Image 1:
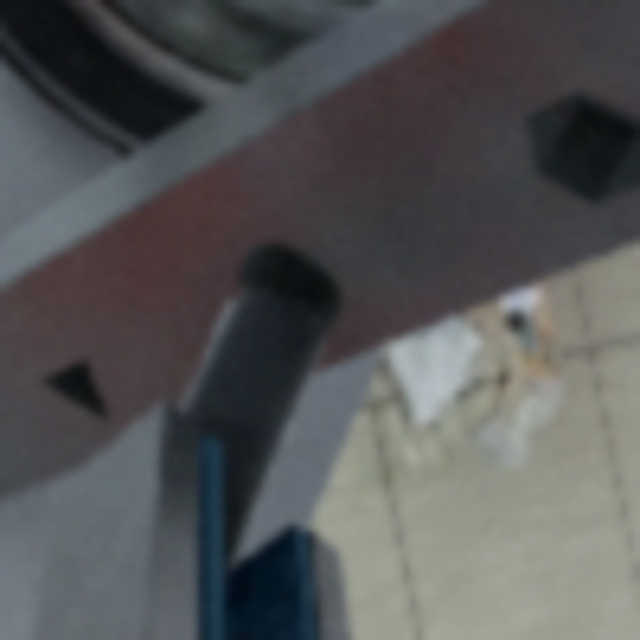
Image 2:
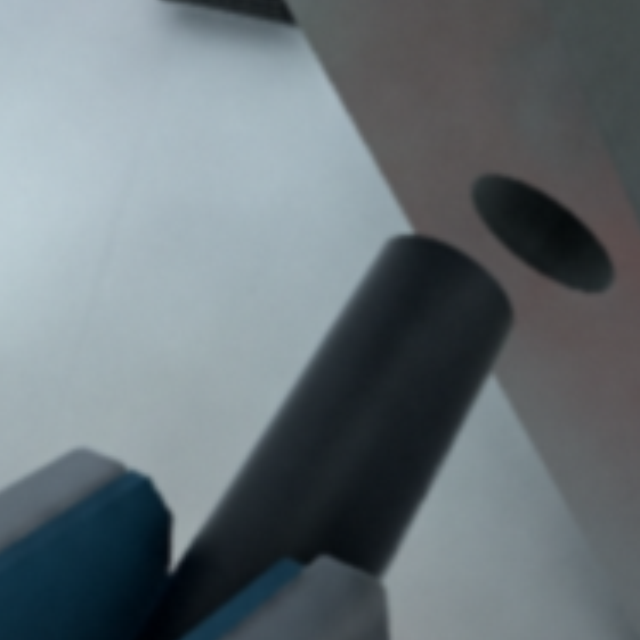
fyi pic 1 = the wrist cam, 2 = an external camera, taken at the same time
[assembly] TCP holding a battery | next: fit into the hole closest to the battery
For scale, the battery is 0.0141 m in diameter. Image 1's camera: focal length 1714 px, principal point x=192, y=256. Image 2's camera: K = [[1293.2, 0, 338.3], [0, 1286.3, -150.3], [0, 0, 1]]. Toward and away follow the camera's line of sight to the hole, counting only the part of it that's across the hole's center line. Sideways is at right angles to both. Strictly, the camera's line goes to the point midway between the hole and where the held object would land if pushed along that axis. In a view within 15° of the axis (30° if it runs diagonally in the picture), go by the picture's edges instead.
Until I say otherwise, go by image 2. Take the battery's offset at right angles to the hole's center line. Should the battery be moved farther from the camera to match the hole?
Yes
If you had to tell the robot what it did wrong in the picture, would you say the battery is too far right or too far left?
I'd say it's too far left.
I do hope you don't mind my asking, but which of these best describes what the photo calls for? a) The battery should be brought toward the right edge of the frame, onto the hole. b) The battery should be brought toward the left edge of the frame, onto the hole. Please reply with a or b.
a
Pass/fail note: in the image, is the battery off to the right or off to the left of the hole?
Off to the left
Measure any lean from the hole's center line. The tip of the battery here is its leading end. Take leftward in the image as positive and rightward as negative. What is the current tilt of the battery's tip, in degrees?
5°
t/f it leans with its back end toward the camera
true
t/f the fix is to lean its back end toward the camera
false
